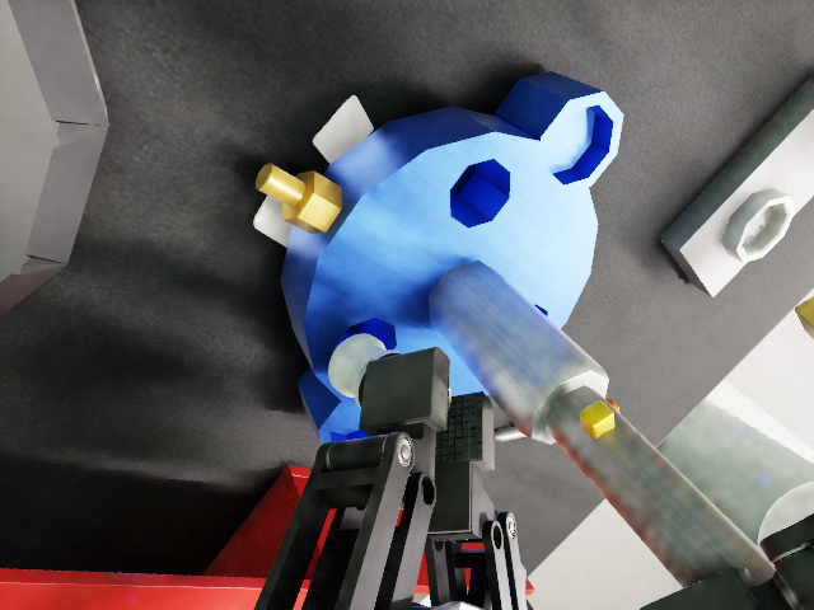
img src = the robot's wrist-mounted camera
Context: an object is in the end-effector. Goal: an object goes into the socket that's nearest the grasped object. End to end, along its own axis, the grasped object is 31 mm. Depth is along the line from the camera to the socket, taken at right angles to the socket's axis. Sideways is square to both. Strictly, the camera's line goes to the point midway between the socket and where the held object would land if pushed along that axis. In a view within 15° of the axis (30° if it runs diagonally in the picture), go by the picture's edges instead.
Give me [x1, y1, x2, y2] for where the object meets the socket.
[240, 230, 440, 430]
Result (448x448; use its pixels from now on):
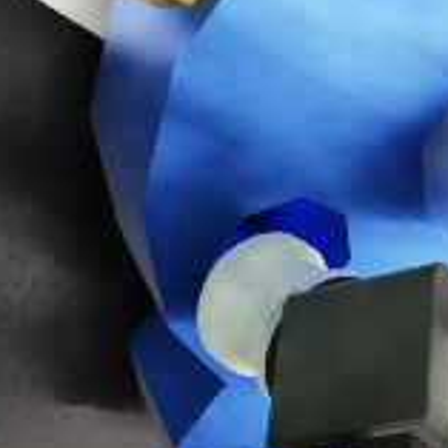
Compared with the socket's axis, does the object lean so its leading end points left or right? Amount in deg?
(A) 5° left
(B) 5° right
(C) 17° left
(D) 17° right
C
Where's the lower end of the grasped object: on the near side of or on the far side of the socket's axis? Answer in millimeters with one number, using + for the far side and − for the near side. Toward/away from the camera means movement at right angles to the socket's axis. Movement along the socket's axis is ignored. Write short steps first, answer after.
Leading end at [252, 295], socket at [283, 260]
Gap along the axis ≈ 4.9 mm
Pushed straight in, it lands at [239, 271]
Its miss has a component of 14.0 px to the near side
Scale that way ≈ 5.57 px/mm
Offset = 14.0 / 5.57 = 2.5 mm
So: -2.5
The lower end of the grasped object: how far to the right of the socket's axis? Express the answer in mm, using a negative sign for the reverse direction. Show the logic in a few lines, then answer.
Leading end at [252, 295], socket at [283, 260]
Gap along the axis ≈ 4.9 mm
Pushed straight in, it lands at [239, 271]
Its miss has a component of 43.8 px left
Scale that way ≈ 7.78 px/mm
Offset = 43.8 / 7.78 = 5.6 mm
So: -5.6
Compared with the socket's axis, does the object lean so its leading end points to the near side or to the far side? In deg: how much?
4° to the far side
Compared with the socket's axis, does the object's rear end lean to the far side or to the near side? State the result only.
Near side
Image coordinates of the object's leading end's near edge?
[221, 248]
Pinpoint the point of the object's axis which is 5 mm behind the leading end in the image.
[275, 310]
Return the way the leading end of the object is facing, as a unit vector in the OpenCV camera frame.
[-0.63, -0.32, 0.70]
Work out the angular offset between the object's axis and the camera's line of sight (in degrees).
43
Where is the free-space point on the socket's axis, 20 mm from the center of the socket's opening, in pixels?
[346, 360]
